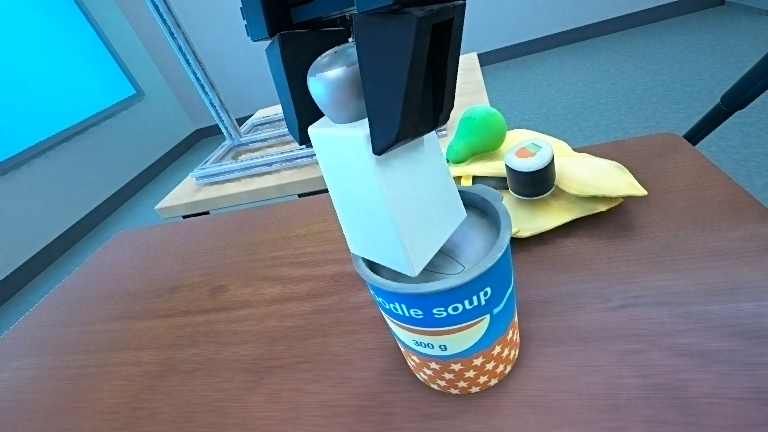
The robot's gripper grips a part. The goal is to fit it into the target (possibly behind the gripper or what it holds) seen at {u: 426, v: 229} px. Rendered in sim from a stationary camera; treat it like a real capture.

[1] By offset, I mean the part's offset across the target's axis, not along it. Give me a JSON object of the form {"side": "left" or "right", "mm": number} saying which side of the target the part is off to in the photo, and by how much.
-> {"side": "left", "mm": 8}

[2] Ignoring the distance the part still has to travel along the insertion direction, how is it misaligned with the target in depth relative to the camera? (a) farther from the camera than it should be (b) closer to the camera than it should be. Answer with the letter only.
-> b
